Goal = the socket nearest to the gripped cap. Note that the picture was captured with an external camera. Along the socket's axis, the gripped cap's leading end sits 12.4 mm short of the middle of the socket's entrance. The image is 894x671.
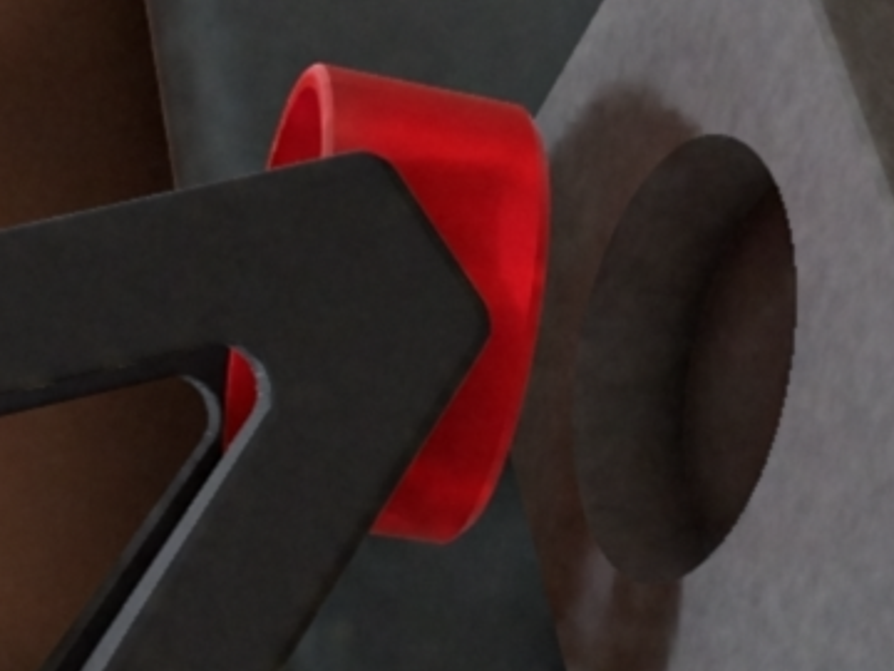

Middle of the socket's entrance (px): [679, 358]
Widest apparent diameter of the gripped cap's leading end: 444 px
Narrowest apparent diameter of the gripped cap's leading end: 92 px
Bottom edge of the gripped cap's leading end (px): [452, 545]
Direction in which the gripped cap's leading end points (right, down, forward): [0.97, 0.16, 0.20]
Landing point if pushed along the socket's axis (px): [648, 354]
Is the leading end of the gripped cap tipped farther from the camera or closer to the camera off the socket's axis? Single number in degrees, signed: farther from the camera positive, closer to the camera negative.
-13
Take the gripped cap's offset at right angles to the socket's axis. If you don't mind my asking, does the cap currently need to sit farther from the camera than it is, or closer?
closer
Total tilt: 13°
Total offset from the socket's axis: 4.6 mm
